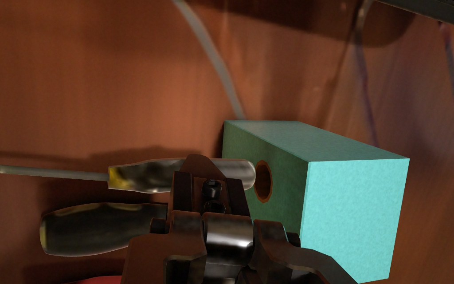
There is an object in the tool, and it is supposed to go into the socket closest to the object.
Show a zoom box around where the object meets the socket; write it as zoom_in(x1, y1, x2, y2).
zoom_in(150, 90, 300, 240)
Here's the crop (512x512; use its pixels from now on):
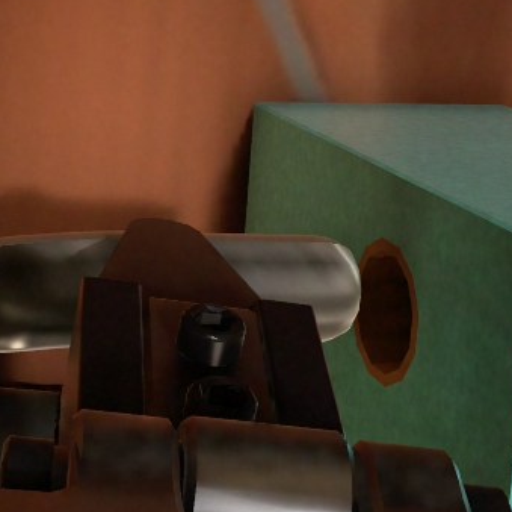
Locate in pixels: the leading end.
(346, 289)
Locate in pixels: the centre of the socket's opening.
(383, 311)
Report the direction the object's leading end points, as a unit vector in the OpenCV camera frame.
[0.92, 0.04, 0.39]
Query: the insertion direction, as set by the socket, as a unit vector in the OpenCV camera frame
[0.93, -0.01, 0.37]
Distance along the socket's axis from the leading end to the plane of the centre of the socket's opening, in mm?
7.1 mm
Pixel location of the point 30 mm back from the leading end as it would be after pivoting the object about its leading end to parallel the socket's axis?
(99, 300)
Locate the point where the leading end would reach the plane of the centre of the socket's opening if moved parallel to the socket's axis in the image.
(399, 287)
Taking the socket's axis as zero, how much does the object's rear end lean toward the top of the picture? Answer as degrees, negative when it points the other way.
3
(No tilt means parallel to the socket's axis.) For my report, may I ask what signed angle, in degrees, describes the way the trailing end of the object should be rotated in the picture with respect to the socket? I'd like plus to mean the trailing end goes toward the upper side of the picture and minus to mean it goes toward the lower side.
-3°
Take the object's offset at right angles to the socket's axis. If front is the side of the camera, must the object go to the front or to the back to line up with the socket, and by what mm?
To the back, 4.7 mm.
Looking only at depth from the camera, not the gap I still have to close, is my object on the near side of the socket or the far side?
It's on the near side.
